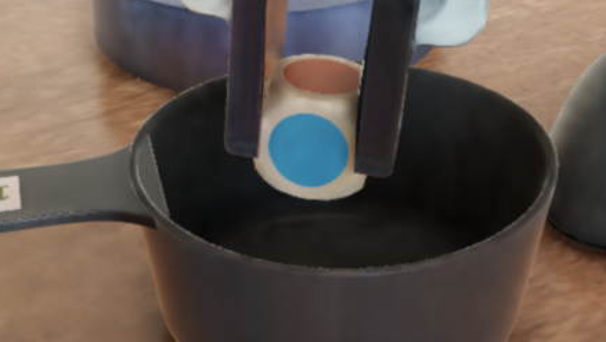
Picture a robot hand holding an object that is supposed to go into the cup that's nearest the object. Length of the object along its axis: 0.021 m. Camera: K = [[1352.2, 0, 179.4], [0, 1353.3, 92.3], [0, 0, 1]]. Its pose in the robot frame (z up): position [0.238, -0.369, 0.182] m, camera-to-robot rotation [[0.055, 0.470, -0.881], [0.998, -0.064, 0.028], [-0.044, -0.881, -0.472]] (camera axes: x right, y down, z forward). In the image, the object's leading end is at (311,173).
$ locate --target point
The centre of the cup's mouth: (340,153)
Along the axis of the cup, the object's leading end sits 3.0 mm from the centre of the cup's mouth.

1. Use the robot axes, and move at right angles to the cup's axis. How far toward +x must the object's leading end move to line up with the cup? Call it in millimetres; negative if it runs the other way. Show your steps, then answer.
Move to the right ≈ 5.7 mm, along [0.15, 0.99, 0.00]
Move further from the camera ≈ 12.9 mm, along [-0.99, 0.15, 0.00]
x: 5.7 × 0.15 + 12.9 × -0.99 = -11.9 mm
Answer: -11.9
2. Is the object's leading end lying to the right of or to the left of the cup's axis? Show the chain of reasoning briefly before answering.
Bottom at (311,173), cup at (340,153)
Gap along the axis ≈ 3.0 mm
Pushed straight in, it lands at (311,186)
Its miss has a component of 28.6 px to the left
Scale that way ≈ 5.04 px/mm
Offset = 28.6 / 5.04 = 5.7 mm
Answer: Left
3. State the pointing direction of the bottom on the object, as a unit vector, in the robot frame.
[0.02, -0.10, -0.99]
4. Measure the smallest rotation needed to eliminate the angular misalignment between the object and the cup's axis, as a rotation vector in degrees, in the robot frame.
[6, 1, 0]
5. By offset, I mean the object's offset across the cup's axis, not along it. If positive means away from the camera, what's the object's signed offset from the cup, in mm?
-12.9 mm
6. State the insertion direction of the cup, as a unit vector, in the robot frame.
[0.00, 0.00, -1.00]
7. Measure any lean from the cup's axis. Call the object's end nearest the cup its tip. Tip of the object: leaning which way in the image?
Left
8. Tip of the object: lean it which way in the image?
Right
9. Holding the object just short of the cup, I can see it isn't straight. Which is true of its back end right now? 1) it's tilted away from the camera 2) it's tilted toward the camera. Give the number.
1
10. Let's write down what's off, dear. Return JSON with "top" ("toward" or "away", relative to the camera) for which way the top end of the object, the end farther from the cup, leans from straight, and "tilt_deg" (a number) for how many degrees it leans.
{"top": "away", "tilt_deg": 2}
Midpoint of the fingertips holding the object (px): (314,142)
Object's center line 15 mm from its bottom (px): (320,105)
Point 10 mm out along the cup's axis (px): (341,110)
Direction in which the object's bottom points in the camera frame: [-0.06, 0.89, 0.45]
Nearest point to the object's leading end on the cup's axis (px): (341,140)
